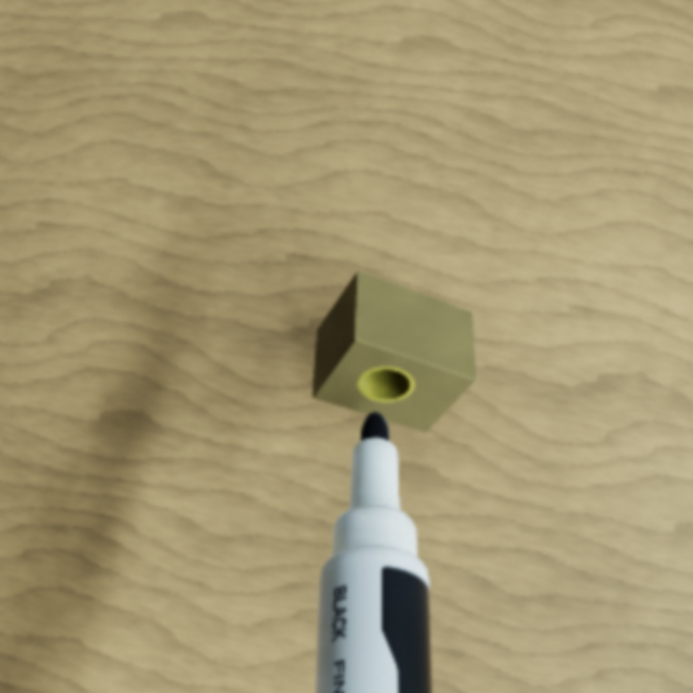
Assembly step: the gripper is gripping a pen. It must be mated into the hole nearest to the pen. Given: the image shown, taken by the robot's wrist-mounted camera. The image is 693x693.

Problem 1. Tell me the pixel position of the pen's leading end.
[375, 413]
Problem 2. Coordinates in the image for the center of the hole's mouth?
[386, 384]
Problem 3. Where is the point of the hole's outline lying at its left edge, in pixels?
[361, 384]
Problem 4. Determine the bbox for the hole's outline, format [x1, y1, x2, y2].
[361, 369, 410, 399]
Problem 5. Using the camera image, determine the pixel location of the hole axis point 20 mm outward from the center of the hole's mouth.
[384, 494]
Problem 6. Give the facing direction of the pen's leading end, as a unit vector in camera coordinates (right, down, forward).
[-0.02, -0.85, 0.53]
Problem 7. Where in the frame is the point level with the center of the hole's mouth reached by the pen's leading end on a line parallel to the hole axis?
[376, 383]
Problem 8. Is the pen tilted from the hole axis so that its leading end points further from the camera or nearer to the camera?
further
